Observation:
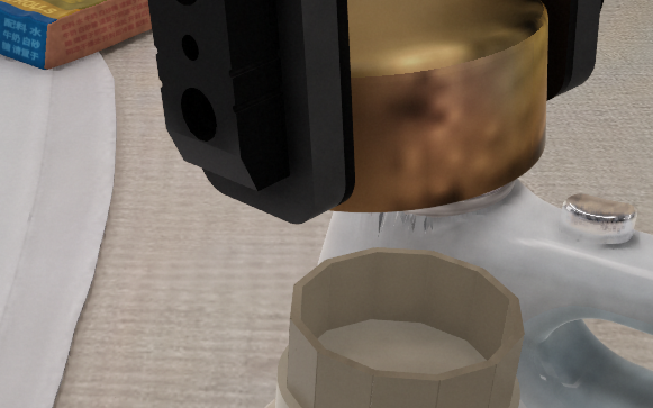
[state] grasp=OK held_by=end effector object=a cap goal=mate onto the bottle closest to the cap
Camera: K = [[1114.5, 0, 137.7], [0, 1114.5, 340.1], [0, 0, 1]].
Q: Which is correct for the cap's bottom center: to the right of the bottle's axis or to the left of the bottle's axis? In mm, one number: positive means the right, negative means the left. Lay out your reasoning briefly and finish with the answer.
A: Bottom at (388, 149), bottle at (405, 308)
Gap along the axis ≈ 26.0 mm
Pushed straight on, it lands at (374, 303)
Its miss has a component of 31.5 px to the left
Scale that way ≈ 6.76 px/mm
Offset = 31.5 / 6.76 = 4.7 mm
Answer: -4.7

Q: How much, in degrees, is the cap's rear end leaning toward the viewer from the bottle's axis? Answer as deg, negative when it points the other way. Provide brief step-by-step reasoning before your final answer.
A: If it were straight, the cap would be seen about 63° from end-on
It's seen about 67° from end-on
Its rear end leans 67 - 63 = 4° away from the viewer, so its bottom points toward the viewer
Answer: -4

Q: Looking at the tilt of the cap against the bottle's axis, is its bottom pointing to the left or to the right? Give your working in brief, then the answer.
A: Bottom at (388, 149)
10 mm back along its center line: (386, 79)
If it were straight, that would be at (395, 81)
The difference has a component of 9.2 px to the left
At about 7.67 px/mm, that's 9.2 / 7.67 = 1.2 mm
Its rear end leans asin(1.2 / 10) = 7° that way, so its bottom points to the right
Answer: Right

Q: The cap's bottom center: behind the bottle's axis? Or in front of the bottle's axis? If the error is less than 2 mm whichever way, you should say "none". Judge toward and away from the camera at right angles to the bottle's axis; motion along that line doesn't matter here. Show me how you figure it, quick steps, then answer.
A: Bottom at (388, 149), bottle at (405, 308)
Gap along the axis ≈ 26.0 mm
Pushed straight on, it lands at (374, 303)
Its miss has a component of 1.7 px away from the viewer
Scale that way ≈ 3.78 px/mm
Offset = 1.7 / 3.78 = 0.4 mm
Answer: none
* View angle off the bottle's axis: 55°
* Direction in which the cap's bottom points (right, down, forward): [0.15, 0.85, 0.51]
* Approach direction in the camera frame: [0.05, 0.80, 0.60]
